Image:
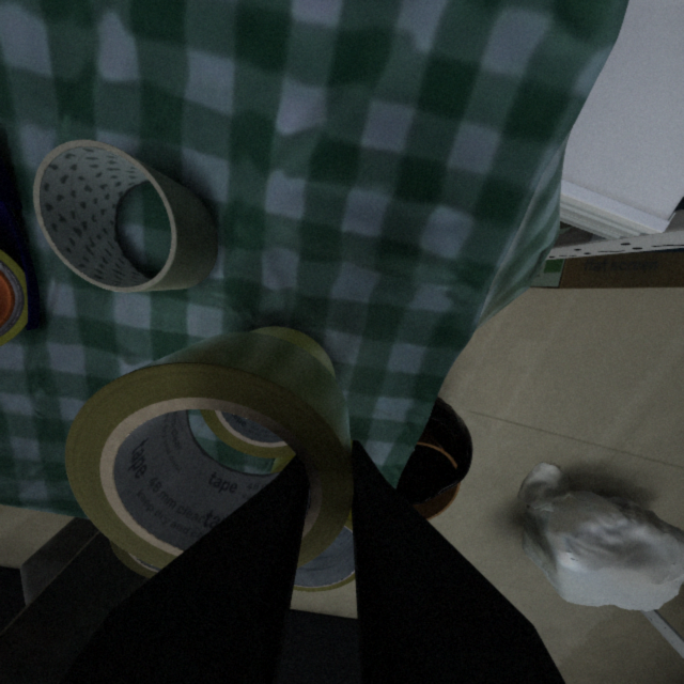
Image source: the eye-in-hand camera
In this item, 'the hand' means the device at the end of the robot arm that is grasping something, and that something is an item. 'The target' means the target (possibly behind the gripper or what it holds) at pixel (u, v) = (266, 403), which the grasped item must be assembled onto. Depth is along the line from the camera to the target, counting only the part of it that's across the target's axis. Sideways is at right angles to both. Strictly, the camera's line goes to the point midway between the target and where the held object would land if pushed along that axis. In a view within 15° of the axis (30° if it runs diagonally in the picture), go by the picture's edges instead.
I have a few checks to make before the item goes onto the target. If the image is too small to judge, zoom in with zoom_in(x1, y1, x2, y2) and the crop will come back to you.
zoom_in(110, 240, 450, 580)
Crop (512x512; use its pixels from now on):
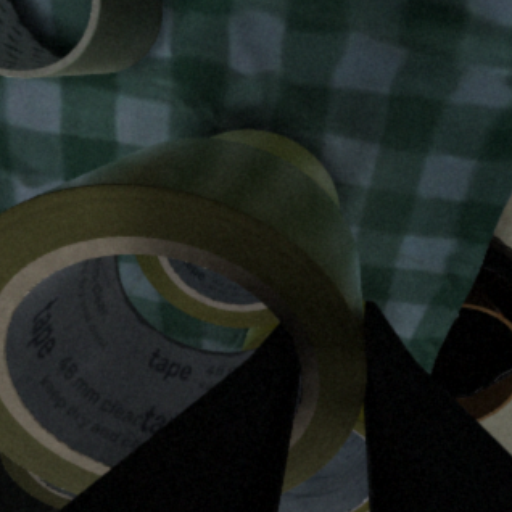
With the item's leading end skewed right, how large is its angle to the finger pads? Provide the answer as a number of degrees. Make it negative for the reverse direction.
-1.1
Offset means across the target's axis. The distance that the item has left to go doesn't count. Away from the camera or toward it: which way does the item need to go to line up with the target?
away
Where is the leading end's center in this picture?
(219, 274)
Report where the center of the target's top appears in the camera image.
(235, 245)
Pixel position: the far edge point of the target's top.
(192, 317)
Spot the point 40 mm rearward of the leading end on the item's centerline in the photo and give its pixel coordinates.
(164, 368)
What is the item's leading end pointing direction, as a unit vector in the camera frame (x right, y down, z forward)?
[-0.01, -0.28, 0.96]
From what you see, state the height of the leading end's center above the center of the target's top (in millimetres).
45.1 mm
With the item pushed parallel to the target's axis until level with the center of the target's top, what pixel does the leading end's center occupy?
(251, 218)
